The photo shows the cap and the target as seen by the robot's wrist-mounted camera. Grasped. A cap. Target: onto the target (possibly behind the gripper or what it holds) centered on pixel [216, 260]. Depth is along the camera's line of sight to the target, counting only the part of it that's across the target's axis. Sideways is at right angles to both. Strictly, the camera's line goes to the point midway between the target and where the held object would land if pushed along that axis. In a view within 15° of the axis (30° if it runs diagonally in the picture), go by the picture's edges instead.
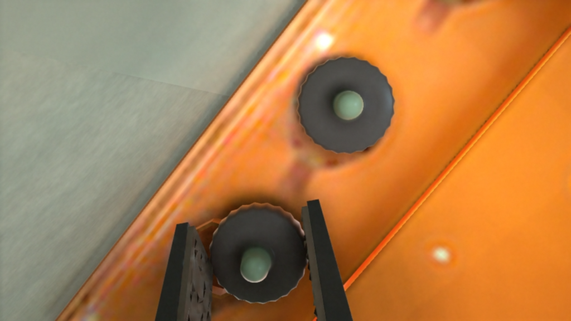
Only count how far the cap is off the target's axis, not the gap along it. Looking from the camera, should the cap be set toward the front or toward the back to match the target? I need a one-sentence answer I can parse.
It should be set toward the back.
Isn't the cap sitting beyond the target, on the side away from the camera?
No
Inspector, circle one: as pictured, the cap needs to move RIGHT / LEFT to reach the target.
Left
